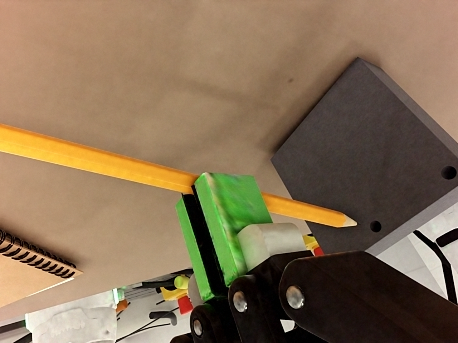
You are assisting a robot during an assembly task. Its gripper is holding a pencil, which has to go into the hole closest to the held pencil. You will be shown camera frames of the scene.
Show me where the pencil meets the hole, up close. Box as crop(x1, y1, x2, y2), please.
crop(310, 170, 410, 270)
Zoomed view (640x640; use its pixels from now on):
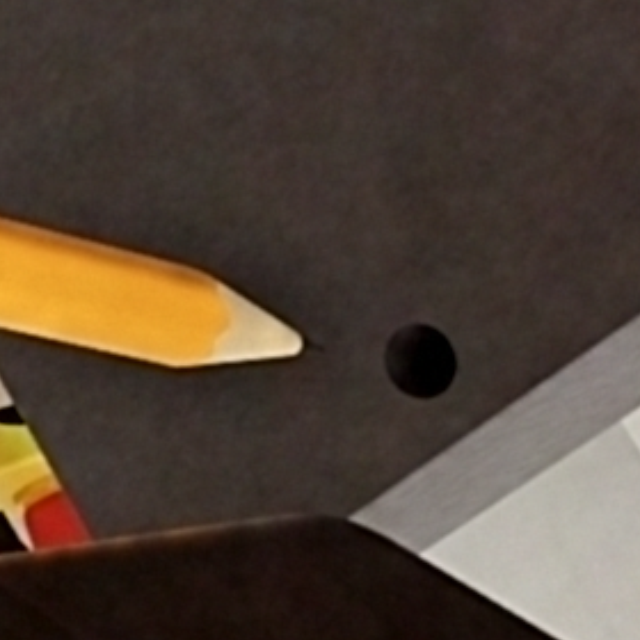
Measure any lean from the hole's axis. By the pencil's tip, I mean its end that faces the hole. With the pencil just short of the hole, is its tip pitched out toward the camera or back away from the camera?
Out toward the camera
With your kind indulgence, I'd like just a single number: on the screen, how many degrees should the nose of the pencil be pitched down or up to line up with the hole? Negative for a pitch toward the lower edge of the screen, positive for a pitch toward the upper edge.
+11°
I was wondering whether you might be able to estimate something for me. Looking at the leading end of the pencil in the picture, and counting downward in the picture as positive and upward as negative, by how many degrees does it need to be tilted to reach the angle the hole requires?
-11°
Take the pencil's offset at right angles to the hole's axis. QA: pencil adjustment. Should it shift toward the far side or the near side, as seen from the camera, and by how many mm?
Near side, 3.6 mm
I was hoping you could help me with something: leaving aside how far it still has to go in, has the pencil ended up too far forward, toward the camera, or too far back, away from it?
back
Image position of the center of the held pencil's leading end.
[324, 351]
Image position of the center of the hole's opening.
[419, 361]
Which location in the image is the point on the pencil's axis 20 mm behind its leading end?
[149, 308]
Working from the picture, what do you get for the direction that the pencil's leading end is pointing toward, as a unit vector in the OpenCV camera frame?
[0.84, 0.24, 0.49]
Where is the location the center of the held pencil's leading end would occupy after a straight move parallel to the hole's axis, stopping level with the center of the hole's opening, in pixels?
[374, 348]
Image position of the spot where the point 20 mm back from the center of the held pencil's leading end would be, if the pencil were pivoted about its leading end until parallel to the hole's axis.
[172, 359]
